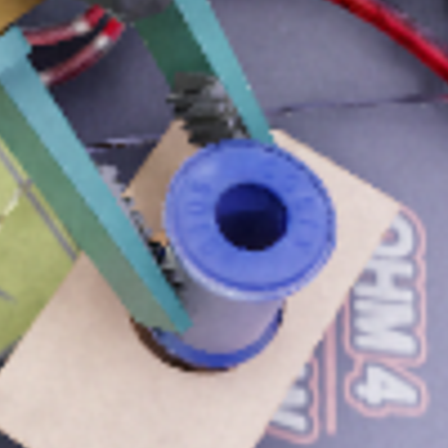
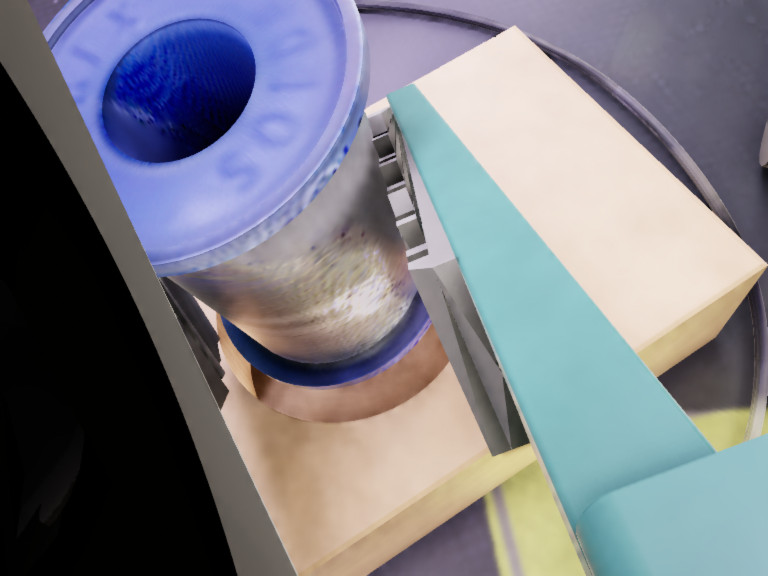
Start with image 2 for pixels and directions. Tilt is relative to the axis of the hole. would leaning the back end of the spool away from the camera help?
yes

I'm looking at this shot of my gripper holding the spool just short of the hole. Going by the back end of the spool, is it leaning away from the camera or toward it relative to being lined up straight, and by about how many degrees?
Toward the camera, 2.9°

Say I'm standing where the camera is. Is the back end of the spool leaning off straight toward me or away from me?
Toward

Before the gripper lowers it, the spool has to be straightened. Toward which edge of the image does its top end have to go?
Right

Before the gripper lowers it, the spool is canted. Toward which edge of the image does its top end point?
Left

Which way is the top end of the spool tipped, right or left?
It's tipped left.

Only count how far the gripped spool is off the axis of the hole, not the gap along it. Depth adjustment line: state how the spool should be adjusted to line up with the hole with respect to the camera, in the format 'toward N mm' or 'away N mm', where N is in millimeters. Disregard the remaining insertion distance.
toward 2.7 mm
